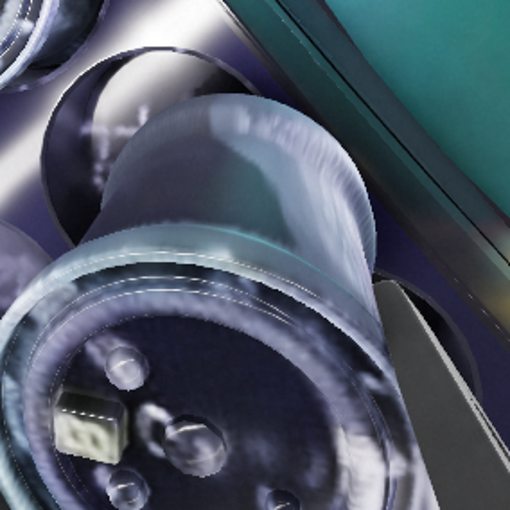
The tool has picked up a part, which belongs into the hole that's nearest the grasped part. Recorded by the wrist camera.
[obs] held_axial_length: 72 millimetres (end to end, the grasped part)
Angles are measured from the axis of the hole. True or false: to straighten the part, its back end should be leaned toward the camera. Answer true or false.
true
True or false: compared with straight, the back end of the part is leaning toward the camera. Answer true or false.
false
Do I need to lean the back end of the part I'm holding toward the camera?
Yes.
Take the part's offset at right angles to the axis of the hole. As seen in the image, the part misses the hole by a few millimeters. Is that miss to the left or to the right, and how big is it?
To the right, 24.0 mm
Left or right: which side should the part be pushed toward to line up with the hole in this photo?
left
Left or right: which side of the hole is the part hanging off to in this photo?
right
